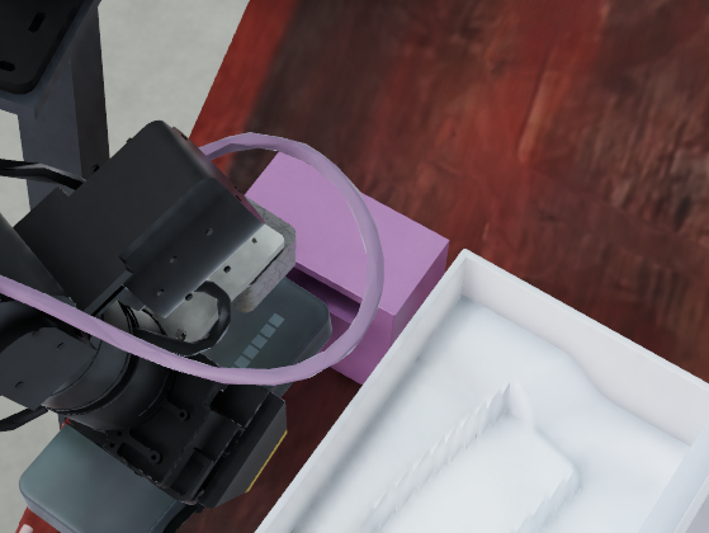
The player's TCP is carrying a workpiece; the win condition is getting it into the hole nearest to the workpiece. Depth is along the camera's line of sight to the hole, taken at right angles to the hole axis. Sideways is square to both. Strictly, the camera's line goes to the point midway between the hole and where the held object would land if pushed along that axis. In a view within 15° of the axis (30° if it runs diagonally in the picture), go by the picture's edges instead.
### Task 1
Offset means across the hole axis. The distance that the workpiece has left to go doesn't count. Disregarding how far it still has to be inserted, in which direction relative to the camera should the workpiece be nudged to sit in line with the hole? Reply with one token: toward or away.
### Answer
away
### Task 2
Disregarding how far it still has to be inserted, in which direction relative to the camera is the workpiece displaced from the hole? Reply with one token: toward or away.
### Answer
toward
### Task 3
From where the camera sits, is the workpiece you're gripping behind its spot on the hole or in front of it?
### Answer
In front
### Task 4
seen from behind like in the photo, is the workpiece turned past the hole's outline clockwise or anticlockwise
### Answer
anticlockwise
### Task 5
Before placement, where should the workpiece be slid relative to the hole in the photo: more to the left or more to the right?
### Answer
It should be slid more to the right.
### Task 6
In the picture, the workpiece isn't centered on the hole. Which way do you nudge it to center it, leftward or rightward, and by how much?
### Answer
Rightward, 9.3 mm
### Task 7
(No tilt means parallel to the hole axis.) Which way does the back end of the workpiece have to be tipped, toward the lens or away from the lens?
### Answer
Toward the lens
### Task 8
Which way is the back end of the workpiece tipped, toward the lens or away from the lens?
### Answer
Away from the lens
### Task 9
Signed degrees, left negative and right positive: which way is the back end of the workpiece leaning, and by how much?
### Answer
-3°
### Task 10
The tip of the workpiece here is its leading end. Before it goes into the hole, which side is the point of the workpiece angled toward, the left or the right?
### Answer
It's angled toward the right.
